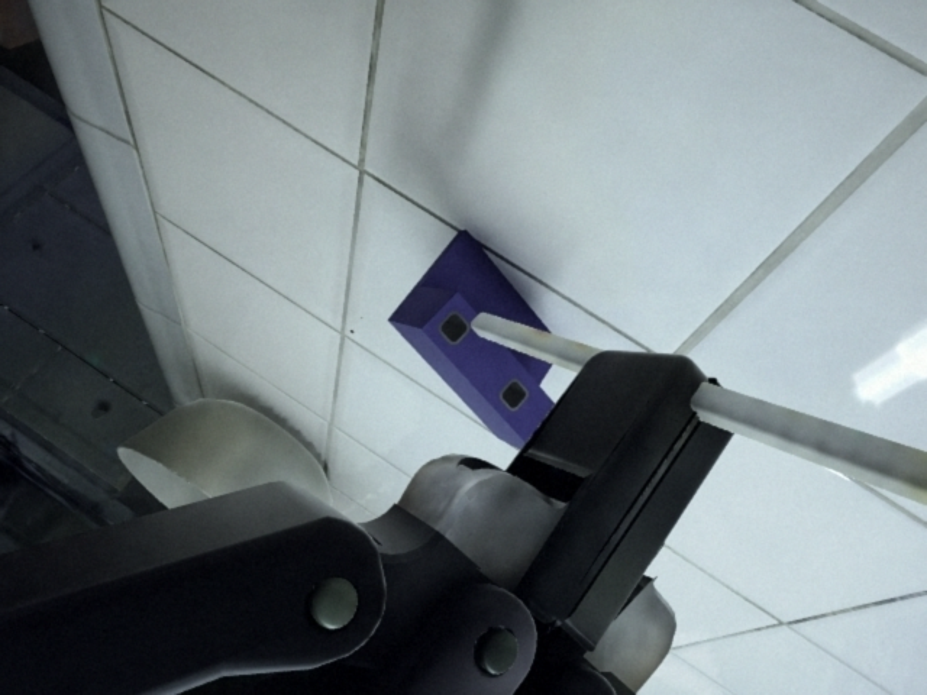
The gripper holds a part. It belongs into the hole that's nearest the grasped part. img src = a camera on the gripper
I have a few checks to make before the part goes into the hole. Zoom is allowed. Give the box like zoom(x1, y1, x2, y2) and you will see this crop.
zoom(420, 250, 570, 400)
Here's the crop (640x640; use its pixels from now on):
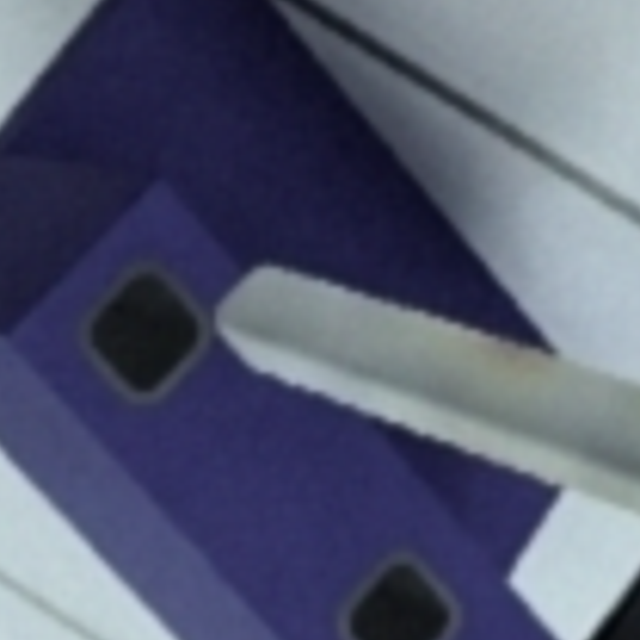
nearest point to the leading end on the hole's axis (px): (261, 359)
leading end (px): (264, 317)
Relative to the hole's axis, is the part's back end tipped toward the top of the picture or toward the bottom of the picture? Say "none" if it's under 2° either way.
down
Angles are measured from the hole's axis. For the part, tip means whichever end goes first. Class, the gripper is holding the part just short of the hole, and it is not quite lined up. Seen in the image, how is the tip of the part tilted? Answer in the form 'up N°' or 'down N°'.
up 3°
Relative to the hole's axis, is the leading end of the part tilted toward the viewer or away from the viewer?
away
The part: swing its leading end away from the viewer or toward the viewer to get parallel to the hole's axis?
toward
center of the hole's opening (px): (145, 332)
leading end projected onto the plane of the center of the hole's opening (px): (148, 293)
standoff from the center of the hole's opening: 16.2 mm
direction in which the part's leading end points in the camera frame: [-0.30, -0.14, 0.94]
